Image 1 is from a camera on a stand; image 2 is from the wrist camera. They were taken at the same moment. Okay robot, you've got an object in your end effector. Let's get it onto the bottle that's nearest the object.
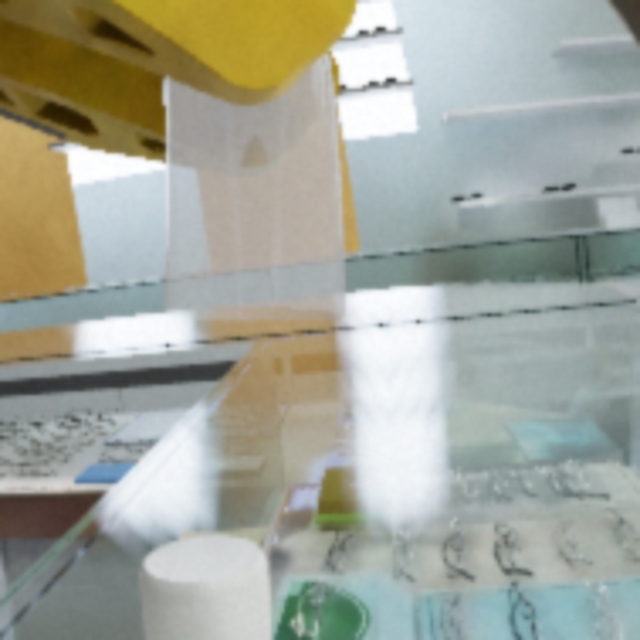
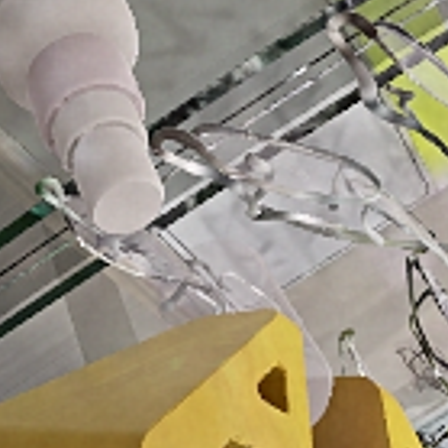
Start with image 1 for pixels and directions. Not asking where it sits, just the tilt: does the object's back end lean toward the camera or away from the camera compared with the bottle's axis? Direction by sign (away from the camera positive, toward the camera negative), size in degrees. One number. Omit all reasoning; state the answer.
10
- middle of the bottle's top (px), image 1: x=202, y=557
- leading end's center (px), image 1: x=255, y=314
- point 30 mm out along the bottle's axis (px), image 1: x=165, y=242
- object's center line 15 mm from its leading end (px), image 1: x=252, y=150
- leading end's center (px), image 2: x=212, y=288
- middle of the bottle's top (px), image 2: x=128, y=208
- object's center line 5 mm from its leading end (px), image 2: x=223, y=309
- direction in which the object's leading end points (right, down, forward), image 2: [-0.37, -0.54, 0.75]
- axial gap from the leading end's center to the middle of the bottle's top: 22.6 mm
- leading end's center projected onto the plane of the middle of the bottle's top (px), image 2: x=163, y=180
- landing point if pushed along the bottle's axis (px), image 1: x=276, y=554
